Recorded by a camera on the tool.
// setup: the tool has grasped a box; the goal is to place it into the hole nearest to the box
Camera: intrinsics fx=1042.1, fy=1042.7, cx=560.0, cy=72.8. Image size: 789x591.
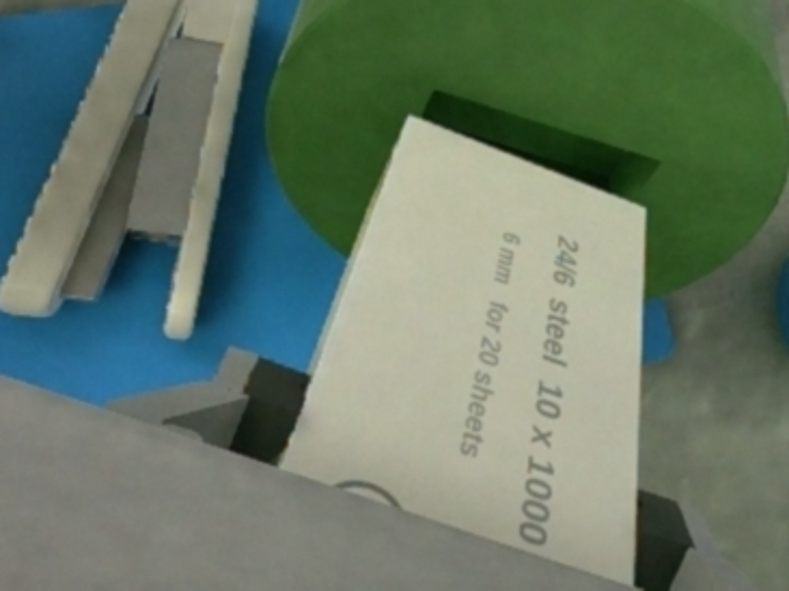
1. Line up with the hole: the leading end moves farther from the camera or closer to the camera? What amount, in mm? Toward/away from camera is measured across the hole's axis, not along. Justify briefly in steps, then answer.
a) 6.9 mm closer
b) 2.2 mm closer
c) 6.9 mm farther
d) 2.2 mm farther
Leading end at (505, 206), hole at (527, 166)
Gap along the axis ≈ 19.6 mm
Pushed straight in, it lands at (511, 146)
Its miss has a component of 18.9 px closer to the camera
Scale that way ≈ 2.73 px/mm
Offset = 18.9 / 2.73 = 6.9 mm
Answer: c

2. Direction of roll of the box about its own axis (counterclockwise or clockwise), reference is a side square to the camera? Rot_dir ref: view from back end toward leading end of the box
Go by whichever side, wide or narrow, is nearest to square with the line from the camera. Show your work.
Across its leading end, its midline runs from (388, 161) to (619, 250)
Square to the camera, that would run from (382, 182) to (628, 231)
So it's rolled about 13° clockwise
Answer: Clockwise

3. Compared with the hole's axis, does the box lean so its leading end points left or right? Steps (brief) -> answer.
Leading end at (505, 206)
50 mm back along its center line: (471, 374)
If it were straight, that would be at (487, 400)
The difference has a component of 17.7 px left
At about 5.1 px/mm, that's 17.7 / 5.1 = 3.5 mm
Its back end leans asin(3.5 / 50) = 4° that way, so its leading end points right
Answer: Right

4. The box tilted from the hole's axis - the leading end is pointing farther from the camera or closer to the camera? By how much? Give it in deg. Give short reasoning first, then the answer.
If it were straight, the box would be seen about 50° from end-on
It's seen about 41° from end-on
Its back end leans 50 - 41 = 9° closer to the camera, so its leading end points farther from the camera
Answer: Farther, 9°
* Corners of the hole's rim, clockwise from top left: (433, 88), (662, 161), (609, 234), (395, 171)
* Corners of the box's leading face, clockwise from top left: (409, 113), (647, 207), (593, 291), (368, 206)
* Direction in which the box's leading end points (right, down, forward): [0.09, -0.54, 0.83]
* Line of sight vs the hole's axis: 48°
